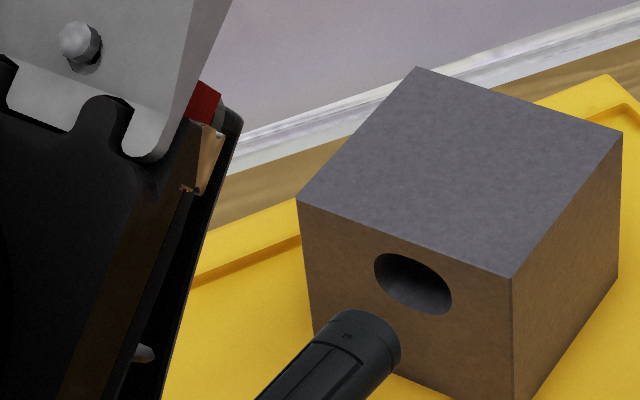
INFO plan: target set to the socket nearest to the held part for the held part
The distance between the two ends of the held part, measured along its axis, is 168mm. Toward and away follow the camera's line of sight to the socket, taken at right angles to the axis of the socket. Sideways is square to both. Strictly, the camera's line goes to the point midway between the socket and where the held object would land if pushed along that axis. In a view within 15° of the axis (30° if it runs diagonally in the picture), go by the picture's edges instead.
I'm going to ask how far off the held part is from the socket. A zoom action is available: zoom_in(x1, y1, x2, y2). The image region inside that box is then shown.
zoom_in(270, 100, 570, 400)
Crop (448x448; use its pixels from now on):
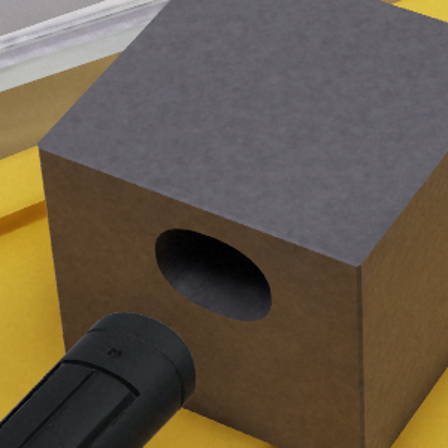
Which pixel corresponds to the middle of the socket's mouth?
x=212, y=275
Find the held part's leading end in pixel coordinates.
x=152, y=350
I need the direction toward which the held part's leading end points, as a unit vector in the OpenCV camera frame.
[0.54, -0.48, 0.69]
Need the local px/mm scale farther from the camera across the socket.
3.7
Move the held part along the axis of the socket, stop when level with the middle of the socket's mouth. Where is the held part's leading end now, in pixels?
x=224, y=262
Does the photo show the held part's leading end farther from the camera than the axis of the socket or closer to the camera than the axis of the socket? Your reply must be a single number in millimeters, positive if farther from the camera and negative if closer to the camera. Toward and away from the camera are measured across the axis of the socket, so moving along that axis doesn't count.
-4.6
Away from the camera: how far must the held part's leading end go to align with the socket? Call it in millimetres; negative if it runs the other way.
4.6
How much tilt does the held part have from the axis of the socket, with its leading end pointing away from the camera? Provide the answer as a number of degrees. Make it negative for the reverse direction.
7.8
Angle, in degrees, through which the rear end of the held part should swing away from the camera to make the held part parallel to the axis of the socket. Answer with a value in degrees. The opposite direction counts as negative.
7.8
